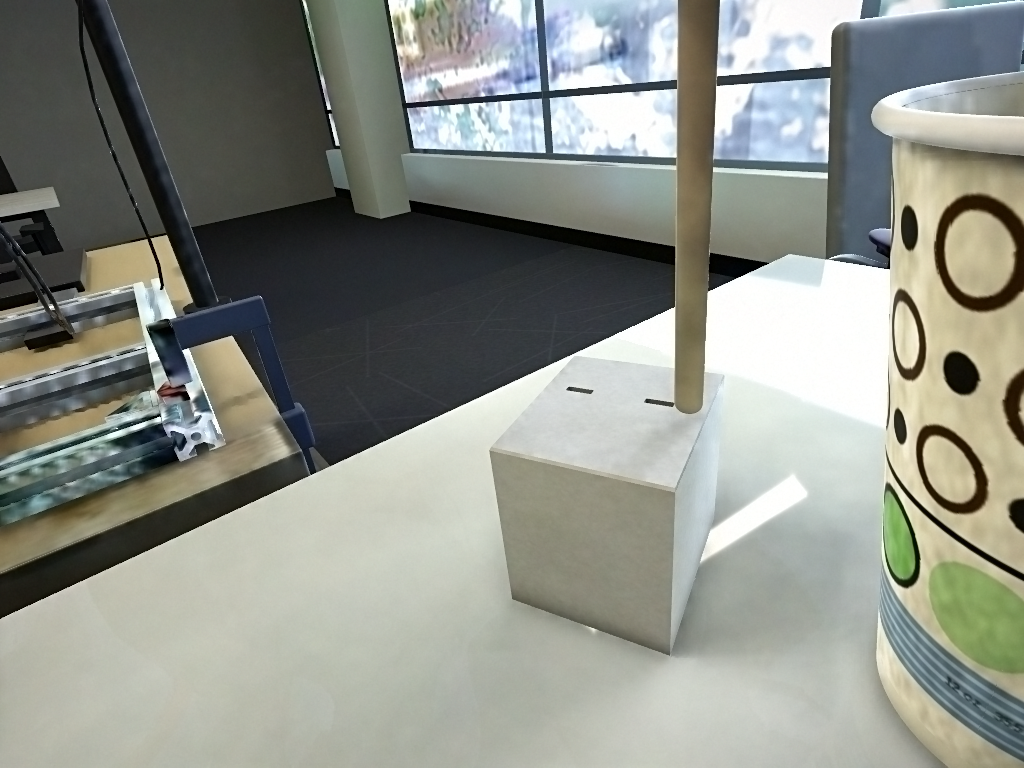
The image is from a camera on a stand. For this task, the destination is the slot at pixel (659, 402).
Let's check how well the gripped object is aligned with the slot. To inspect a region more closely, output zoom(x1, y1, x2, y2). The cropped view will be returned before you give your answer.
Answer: zoom(610, 310, 790, 490)
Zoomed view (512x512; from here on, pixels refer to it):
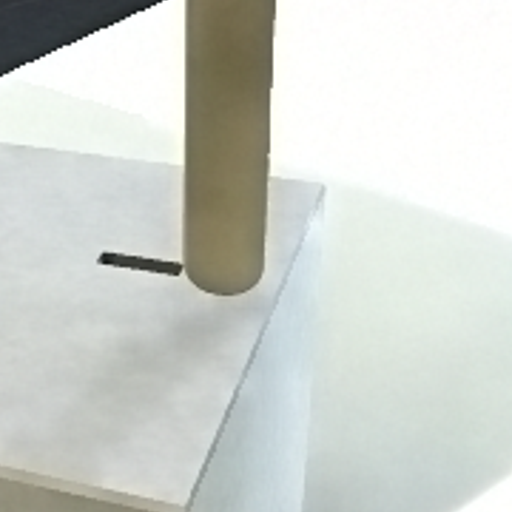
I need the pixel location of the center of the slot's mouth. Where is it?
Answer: [140, 263]
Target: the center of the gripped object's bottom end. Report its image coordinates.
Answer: [222, 292]
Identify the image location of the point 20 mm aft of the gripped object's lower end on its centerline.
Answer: [228, 80]
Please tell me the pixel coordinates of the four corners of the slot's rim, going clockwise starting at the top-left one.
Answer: [102, 251], [185, 263], [179, 276], [95, 263]
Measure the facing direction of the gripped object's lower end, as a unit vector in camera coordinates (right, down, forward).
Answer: [0.14, 0.83, 0.54]
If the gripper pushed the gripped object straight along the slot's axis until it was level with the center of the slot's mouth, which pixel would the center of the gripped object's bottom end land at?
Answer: [222, 304]
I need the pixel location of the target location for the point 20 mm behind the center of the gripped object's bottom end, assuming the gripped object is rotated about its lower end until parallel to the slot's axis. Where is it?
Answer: [232, 70]
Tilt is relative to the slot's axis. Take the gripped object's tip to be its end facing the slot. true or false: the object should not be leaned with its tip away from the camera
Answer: true
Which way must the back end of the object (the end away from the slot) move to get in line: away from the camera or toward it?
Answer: Away from the camera
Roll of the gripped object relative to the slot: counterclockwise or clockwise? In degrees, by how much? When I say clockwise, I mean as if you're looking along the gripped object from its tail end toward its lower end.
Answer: counterclockwise, 10°
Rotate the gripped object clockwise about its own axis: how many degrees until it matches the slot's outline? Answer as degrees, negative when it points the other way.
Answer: 10
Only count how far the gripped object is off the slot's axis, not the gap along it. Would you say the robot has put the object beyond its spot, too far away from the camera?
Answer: No
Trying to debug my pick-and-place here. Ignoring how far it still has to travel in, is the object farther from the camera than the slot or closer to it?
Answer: Closer
